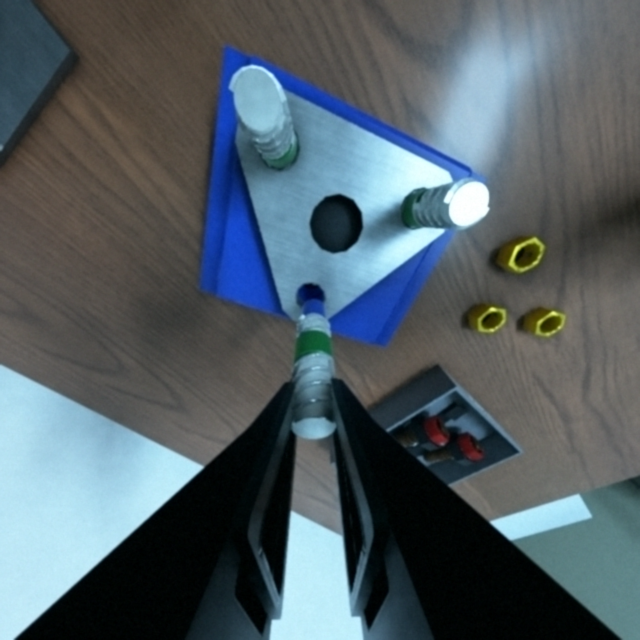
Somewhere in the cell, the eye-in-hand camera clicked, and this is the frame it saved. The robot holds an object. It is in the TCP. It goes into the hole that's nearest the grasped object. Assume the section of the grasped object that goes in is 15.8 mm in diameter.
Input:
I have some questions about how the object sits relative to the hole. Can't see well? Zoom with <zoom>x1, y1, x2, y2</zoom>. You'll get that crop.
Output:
<zoom>260, 250, 380, 370</zoom>
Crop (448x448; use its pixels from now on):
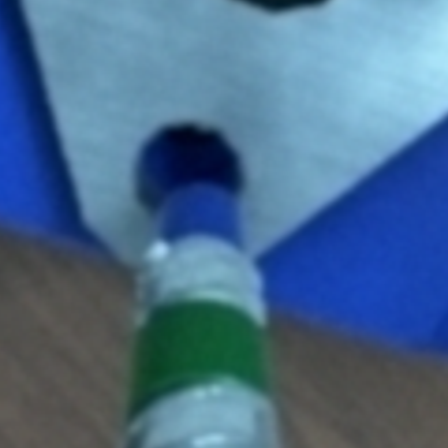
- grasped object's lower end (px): [200, 211]
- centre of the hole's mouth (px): [188, 176]
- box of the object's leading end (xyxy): [163, 179, 237, 242]
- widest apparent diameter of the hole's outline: 112 px
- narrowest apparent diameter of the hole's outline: 104 px
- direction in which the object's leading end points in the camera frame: [-0.02, -0.58, 0.81]
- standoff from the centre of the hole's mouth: 10.0 mm
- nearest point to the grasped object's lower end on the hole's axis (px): [187, 195]
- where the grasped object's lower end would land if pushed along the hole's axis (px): [201, 192]
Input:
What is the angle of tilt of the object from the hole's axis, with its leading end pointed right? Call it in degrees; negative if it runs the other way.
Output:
-1
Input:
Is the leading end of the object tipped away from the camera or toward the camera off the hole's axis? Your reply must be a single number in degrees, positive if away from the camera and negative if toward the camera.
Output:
-9
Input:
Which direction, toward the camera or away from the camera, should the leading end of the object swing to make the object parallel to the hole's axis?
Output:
away
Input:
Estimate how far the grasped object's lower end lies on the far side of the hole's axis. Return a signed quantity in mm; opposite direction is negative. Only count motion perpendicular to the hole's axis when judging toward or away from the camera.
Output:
+3.2
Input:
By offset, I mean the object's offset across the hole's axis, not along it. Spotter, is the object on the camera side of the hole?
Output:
No
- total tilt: 9°
